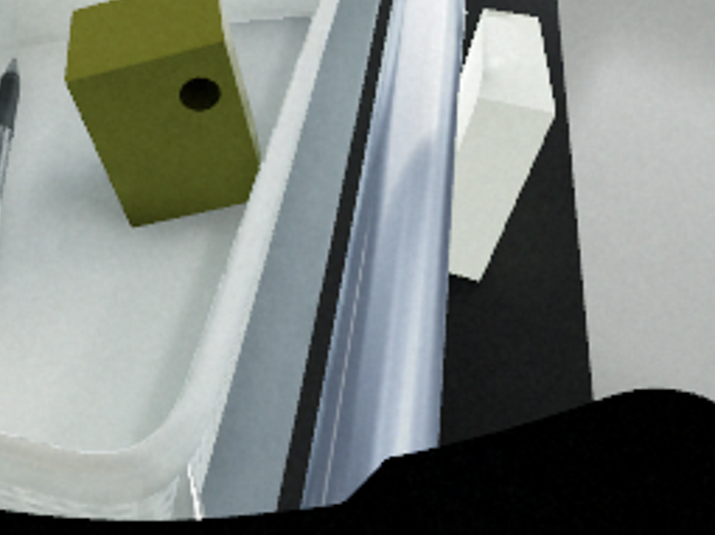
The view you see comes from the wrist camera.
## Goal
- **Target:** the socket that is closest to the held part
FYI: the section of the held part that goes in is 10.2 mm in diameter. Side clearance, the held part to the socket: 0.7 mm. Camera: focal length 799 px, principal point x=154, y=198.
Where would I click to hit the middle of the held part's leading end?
x=185, y=468
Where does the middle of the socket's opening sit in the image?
x=199, y=94
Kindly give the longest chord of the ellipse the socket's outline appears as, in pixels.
42
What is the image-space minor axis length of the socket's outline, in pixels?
34
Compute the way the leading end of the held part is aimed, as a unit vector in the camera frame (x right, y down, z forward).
[-0.02, -0.69, 0.72]
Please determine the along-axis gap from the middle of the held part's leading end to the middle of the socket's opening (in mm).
116.0
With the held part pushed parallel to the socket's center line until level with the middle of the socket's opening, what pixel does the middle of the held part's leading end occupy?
x=166, y=77
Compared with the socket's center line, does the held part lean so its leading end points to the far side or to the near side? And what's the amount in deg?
Can't tell exactly from this view: probably between 21 degrees to the near side and 10 degrees to the far side. I'd look again from closer, or from another side.
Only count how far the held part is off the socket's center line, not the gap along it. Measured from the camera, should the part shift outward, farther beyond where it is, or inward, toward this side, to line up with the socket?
Outward
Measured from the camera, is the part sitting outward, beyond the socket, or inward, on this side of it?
Inward
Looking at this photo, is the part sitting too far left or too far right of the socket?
It's sitting too far left.
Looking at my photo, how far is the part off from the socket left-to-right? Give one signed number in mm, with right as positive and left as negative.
-9.0 mm
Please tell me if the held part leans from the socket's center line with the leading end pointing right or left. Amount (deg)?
Can't tell exactly from this view: somewhere between 23 degrees left and 8 degrees right. I'd look again from closer, or from another side.
